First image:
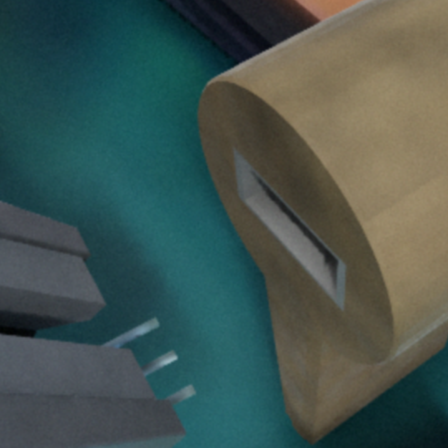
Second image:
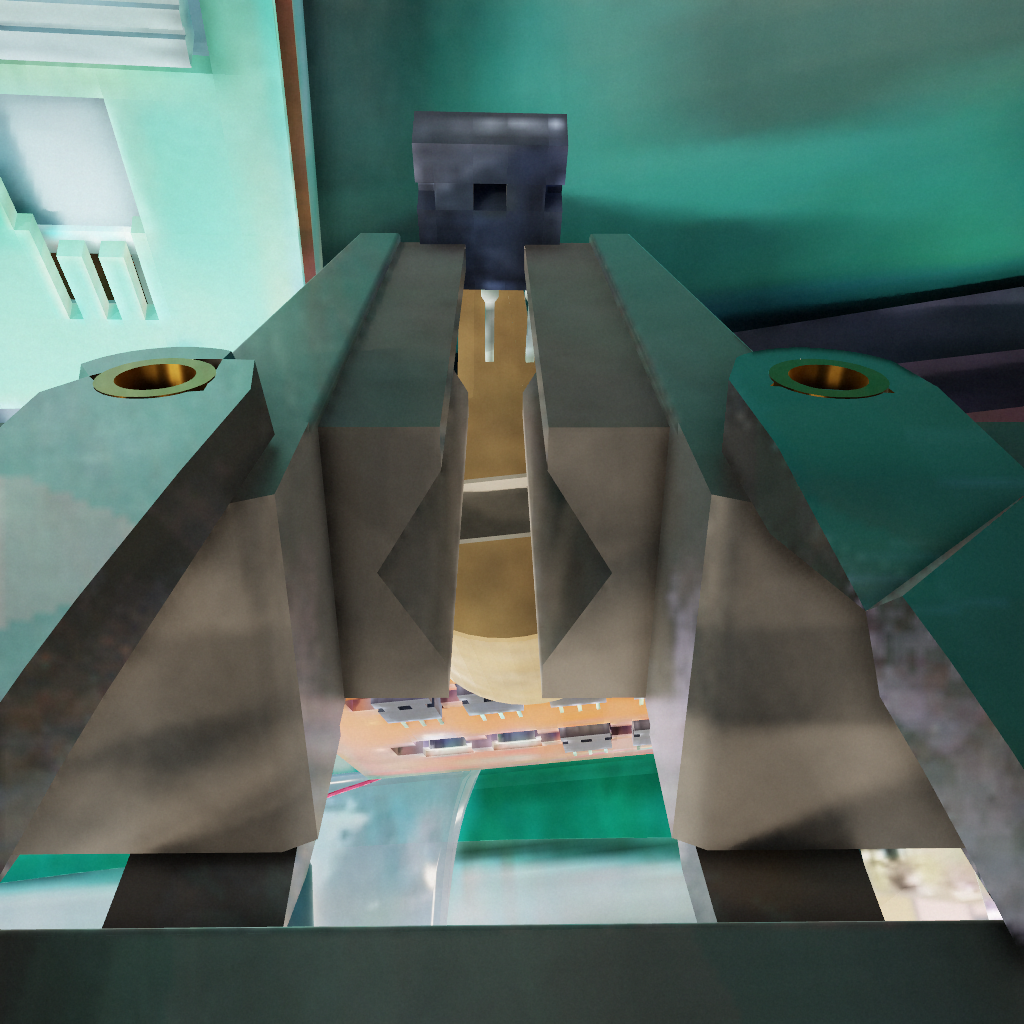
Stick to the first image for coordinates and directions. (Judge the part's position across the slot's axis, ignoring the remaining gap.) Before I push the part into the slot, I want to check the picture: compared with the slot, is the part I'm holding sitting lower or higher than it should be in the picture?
lower
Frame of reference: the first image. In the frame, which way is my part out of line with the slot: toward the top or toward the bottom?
bottom
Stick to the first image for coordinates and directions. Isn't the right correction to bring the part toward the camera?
Yes
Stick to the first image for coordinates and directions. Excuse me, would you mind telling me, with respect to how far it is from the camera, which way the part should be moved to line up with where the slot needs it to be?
Nearer the camera
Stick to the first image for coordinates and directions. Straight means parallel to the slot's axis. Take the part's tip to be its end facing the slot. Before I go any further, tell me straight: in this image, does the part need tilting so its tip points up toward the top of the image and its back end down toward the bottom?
Yes
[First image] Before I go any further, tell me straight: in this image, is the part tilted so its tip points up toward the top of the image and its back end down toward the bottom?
No
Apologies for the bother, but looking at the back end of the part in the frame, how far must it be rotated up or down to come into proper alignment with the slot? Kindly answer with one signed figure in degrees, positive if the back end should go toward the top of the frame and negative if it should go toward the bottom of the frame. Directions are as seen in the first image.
-4.6°
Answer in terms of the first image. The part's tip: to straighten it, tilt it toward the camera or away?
Away, by 6.7°.
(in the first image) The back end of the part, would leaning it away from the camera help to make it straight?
No
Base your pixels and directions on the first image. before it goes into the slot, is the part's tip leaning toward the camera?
yes
